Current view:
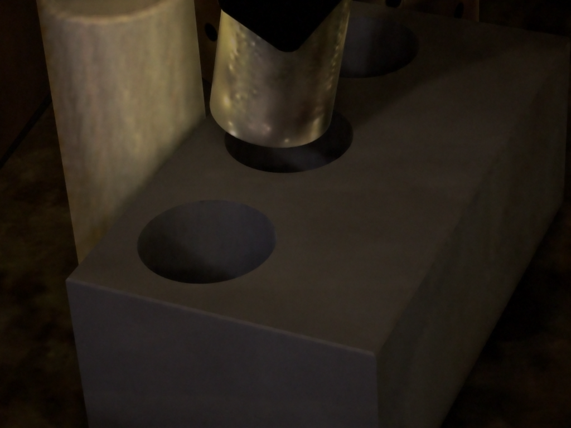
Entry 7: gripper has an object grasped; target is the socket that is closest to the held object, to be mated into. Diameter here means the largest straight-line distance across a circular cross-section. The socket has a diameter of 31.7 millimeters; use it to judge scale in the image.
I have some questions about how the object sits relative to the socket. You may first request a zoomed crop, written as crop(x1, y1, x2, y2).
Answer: crop(180, 20, 430, 270)
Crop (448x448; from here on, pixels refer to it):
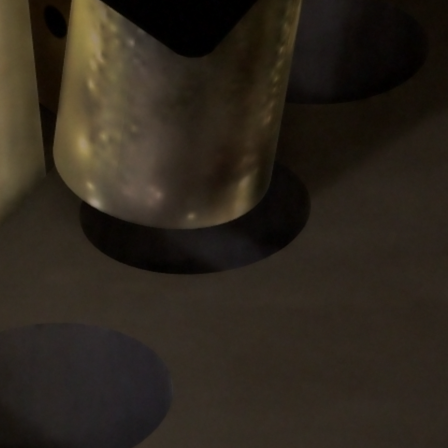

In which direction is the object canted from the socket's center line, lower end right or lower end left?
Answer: Left

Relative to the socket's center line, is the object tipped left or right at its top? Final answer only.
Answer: Right

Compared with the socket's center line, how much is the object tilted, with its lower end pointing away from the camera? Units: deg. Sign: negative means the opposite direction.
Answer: 3

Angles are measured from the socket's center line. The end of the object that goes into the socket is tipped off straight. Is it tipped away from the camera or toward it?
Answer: away
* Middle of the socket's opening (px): (194, 208)
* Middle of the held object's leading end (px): (161, 166)
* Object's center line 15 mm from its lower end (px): (175, 74)
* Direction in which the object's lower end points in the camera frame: [-0.13, 0.78, 0.61]
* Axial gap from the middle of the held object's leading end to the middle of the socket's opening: 7.0 mm
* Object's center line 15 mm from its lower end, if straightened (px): (154, 70)
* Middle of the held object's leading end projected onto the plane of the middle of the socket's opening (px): (164, 209)
